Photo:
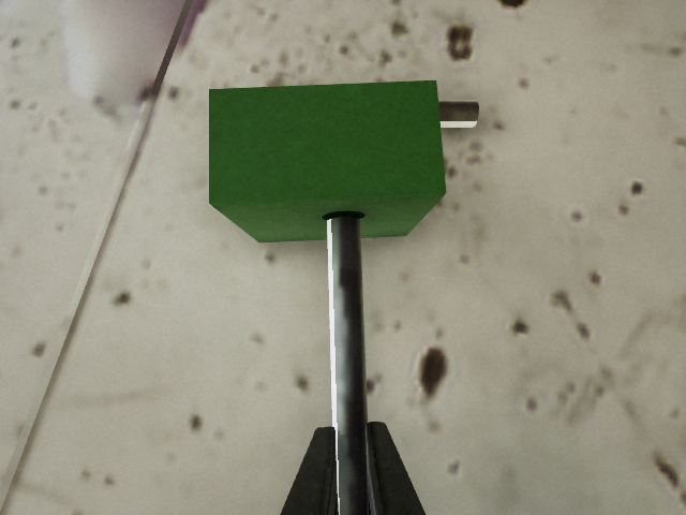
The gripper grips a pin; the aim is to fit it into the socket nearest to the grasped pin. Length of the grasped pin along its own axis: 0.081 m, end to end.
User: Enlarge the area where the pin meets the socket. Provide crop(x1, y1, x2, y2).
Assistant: crop(270, 170, 430, 330)
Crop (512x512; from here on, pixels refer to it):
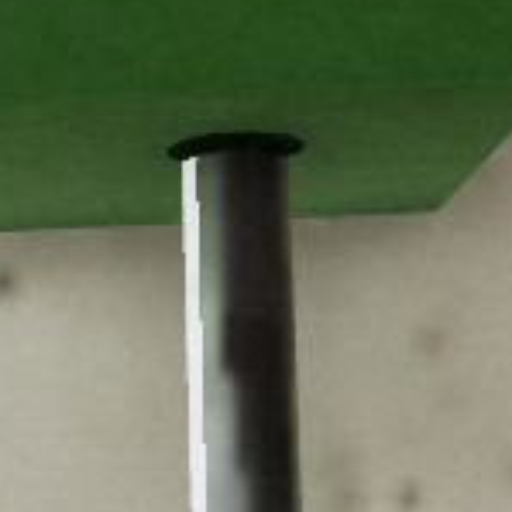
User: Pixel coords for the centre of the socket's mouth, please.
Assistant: (235, 149)
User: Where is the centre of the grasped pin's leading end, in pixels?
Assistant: (235, 163)
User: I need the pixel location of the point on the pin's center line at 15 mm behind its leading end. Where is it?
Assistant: (241, 339)
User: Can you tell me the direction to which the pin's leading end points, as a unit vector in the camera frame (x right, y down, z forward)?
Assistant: [-0.03, -0.99, 0.13]
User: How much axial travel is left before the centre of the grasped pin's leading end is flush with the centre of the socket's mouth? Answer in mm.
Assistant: 1.1 mm
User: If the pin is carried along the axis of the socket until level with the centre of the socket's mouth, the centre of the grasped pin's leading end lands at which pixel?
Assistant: (235, 151)
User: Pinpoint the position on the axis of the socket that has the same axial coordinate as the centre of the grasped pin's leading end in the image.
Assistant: (236, 162)
